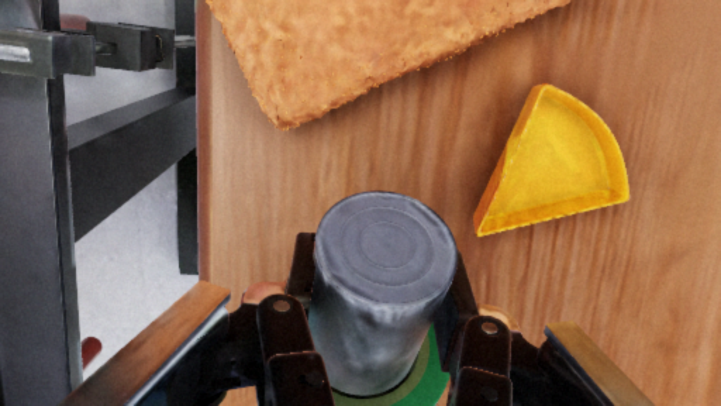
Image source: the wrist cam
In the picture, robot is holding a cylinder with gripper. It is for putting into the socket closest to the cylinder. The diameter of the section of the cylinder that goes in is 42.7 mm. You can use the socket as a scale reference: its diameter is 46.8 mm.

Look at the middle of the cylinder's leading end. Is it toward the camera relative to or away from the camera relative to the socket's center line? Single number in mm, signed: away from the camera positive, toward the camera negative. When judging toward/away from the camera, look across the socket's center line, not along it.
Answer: -2.7
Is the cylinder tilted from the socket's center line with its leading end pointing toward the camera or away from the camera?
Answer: Toward
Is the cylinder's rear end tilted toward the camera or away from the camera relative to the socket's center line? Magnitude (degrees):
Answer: Away, 2°
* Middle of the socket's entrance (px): (359, 338)
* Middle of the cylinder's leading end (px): (360, 340)
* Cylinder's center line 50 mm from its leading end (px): (381, 265)
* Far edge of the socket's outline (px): (374, 288)
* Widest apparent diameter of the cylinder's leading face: 113 px
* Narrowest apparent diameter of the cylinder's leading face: 102 px
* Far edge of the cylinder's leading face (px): (373, 294)
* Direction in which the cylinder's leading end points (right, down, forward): [-0.13, 0.64, 0.75]
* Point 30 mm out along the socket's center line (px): (371, 300)
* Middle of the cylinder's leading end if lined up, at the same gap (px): (361, 333)
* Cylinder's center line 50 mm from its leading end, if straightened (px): (381, 269)
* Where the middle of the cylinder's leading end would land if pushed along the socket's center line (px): (358, 345)
